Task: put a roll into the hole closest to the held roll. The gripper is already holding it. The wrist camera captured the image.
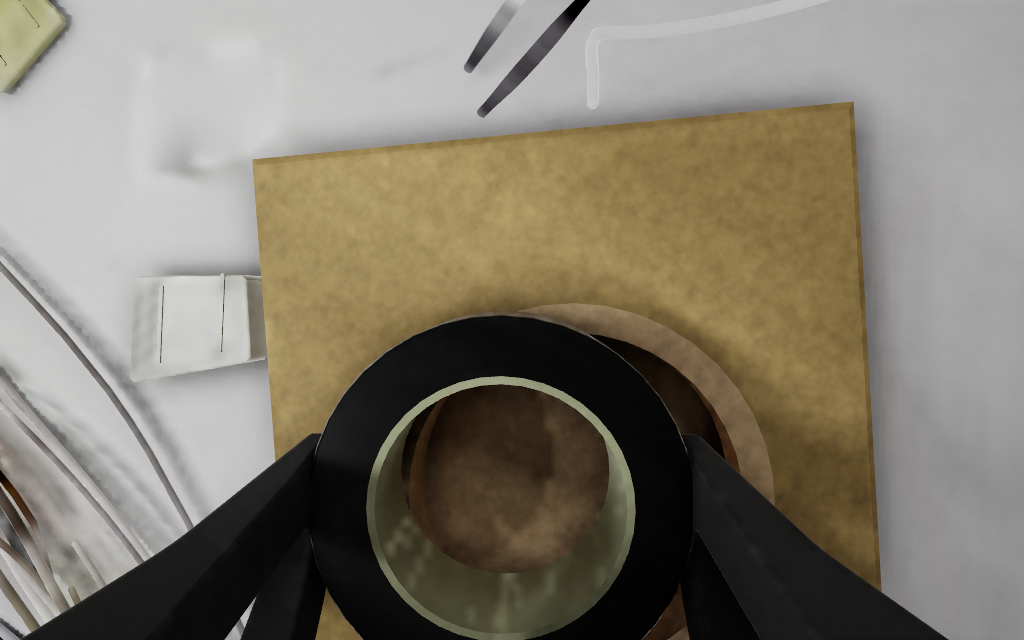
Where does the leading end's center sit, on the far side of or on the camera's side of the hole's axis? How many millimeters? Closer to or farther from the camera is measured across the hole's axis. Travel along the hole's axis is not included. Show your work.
Leading end at [505, 470], hole at [571, 499]
Gap along the axis ≈ 2.3 mm
Pushed straight in, it lands at [506, 467]
Its miss has a component of 15.5 px towards the camera
Scale that way ≈ 5.44 px/mm
Offset = 15.5 / 5.44 = 2.8 mm
Final answer: Camera's side, 2.8 mm
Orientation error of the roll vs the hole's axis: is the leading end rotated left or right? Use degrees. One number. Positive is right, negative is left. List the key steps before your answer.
Leading end at [505, 470]
20 mm back along its center line: [500, 508]
If it were straight, that would be at [489, 505]
The difference has a component of 11.0 px right
At about 6.74 px/mm, that's 11.0 / 6.74 = 1.6 mm
Its back end leans asin(1.6 / 20) = 5° that way, so its leading end points left
Final answer: -5
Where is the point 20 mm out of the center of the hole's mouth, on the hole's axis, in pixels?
[570, 539]
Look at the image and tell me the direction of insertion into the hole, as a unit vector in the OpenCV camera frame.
[0.10, -0.03, 0.99]
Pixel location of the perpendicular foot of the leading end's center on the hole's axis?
[571, 503]
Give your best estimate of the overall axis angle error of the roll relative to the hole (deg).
5°
